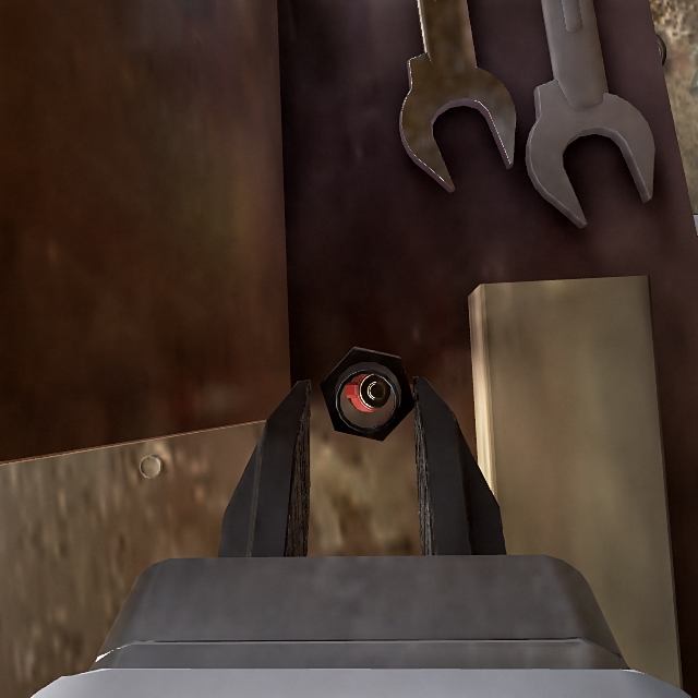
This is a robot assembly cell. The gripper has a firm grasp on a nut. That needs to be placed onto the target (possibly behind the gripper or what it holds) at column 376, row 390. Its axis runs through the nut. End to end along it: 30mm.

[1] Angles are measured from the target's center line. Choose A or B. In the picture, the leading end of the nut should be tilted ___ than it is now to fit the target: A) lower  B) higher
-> A
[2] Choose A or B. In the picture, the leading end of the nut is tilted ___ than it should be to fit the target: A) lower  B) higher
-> B
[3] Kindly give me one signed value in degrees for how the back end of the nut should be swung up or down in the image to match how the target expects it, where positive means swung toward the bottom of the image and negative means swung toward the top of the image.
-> -5°
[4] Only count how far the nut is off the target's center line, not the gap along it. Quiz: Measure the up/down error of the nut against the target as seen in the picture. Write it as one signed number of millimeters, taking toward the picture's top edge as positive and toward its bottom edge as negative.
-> +0.6 mm
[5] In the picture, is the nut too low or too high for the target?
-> It's too high in the picture.
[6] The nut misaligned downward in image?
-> No
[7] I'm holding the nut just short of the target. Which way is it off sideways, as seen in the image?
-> Left.
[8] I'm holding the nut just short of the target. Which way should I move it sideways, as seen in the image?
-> Right.
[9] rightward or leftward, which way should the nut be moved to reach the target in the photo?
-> rightward
